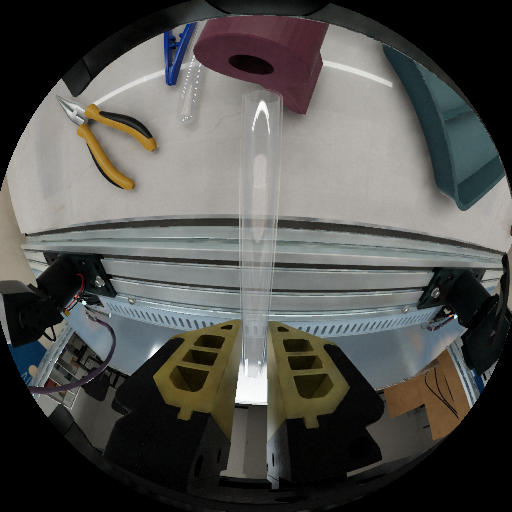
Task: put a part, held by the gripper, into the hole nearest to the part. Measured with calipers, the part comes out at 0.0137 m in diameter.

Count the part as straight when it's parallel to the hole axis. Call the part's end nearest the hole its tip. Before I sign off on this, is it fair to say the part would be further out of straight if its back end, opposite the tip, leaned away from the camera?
No

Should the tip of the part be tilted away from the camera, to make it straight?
No

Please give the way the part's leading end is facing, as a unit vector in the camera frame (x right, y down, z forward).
[0.03, -0.91, -0.41]

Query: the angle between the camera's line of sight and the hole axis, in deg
65.0°

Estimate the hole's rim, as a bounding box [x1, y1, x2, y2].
[228, 54, 273, 74]

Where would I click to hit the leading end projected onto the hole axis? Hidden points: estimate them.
(241,92)

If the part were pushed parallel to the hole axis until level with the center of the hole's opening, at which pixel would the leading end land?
(272,70)

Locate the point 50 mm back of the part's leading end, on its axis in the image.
(257,233)

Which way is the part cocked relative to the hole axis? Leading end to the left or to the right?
Left

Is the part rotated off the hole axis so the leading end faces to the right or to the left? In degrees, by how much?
Left, 13.1°

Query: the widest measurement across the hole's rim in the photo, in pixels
47 px

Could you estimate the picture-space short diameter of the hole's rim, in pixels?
17 px

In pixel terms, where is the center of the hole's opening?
(250,65)

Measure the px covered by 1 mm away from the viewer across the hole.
1.0

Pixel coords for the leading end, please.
(262,96)

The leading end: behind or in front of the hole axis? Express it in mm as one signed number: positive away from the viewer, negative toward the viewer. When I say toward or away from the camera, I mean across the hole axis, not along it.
-1
